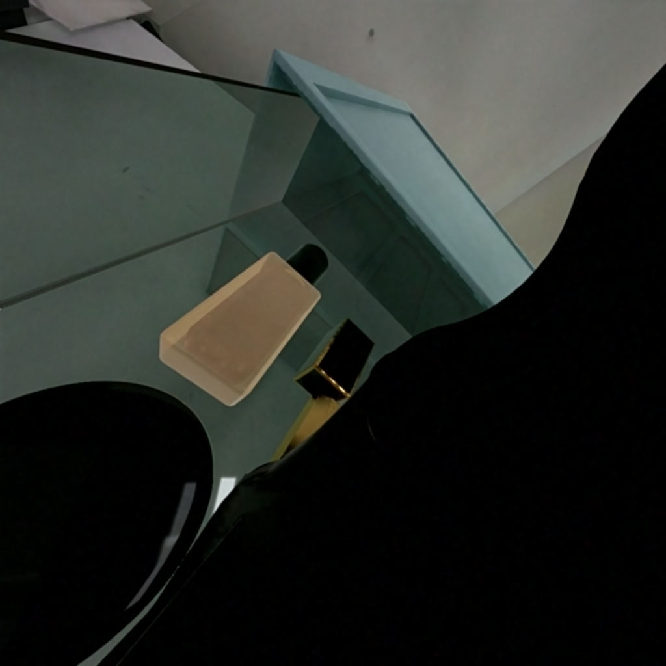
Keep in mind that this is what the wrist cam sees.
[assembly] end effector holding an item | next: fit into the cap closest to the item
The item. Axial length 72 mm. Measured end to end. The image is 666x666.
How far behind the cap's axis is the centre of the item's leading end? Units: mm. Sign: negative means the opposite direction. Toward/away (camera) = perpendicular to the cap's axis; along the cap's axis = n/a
3.1

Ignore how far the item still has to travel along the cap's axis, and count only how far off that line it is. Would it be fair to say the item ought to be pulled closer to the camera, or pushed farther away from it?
pulled

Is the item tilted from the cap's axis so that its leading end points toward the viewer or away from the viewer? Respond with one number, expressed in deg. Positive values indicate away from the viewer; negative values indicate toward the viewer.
2
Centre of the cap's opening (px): x=319, y=388
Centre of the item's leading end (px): x=327, y=406
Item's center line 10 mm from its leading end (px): x=316, y=425
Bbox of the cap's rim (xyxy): [302, 374, 337, 401]
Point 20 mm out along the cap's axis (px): x=296, y=425
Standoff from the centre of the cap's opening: 4.3 mm
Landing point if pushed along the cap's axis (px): x=331, y=399
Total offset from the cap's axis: 7.8 mm
